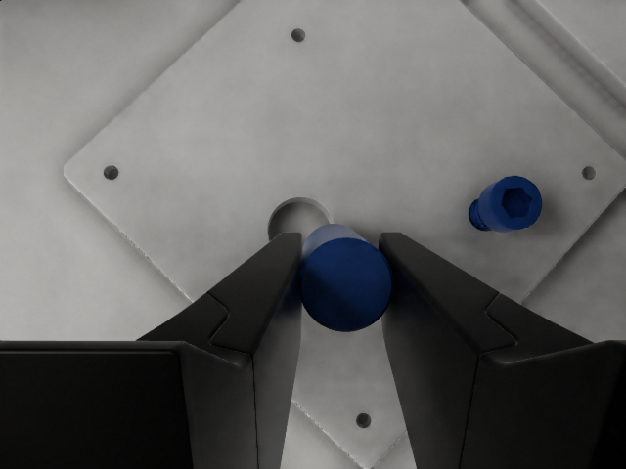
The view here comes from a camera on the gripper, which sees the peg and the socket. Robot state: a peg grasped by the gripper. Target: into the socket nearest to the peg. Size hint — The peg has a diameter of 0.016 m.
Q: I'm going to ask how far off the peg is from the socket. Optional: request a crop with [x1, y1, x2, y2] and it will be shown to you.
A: [210, 130, 460, 380]
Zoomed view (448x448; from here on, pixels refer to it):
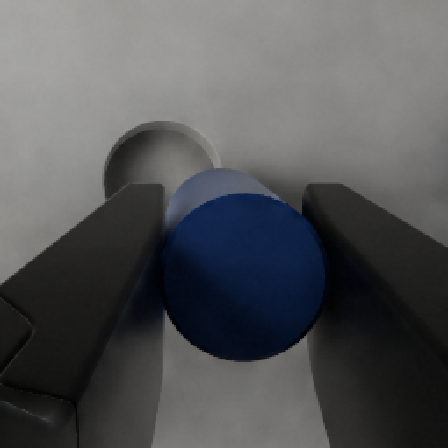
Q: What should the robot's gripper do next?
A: Tilt the peg's upper end 4 degrees right and 9 degrees up in the image, pivoting on its lower end. Shift the peg 8.0 mm left and 6.7 mm up in the image. Then guide it straight in.
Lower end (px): (221, 223)
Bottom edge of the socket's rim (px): (163, 238)
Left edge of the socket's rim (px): (103, 178)
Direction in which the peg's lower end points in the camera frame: [-0.01, -0.07, 1.00]
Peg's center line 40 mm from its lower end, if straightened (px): (264, 201)
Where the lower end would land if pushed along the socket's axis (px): (218, 225)
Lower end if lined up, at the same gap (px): (164, 176)
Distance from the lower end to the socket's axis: 10.4 mm
